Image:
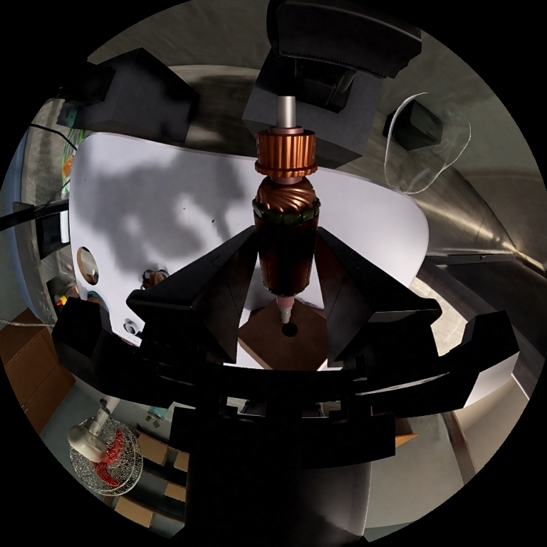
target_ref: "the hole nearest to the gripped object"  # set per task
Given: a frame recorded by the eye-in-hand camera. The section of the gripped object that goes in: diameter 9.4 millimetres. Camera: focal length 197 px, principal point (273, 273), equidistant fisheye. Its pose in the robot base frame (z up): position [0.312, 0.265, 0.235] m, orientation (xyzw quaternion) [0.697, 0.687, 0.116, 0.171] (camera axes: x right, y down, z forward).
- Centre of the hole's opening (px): (289, 329)
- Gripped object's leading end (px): (284, 320)
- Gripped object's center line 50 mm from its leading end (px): (285, 288)
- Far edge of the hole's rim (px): (289, 322)
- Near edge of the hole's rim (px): (289, 336)
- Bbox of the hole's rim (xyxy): [281, 322, 297, 336]
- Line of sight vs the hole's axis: 29°
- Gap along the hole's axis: 3.2 mm
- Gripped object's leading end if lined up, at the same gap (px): (289, 327)
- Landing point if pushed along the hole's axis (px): (284, 321)

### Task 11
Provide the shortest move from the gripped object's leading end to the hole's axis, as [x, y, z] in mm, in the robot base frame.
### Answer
[3.1, 4.8, 7.7]

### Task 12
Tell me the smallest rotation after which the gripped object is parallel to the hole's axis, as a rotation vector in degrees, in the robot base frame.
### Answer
[0, -4, 1]

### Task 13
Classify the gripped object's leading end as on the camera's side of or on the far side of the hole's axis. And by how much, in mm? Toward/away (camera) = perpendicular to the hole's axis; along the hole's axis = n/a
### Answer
Far side, 8.4 mm

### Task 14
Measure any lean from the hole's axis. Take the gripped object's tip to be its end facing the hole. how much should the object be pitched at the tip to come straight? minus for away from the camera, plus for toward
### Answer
+4°

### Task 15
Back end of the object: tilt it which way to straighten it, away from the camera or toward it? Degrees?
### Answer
Away from the camera, 4°

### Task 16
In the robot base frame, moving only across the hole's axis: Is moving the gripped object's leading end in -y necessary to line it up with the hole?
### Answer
No
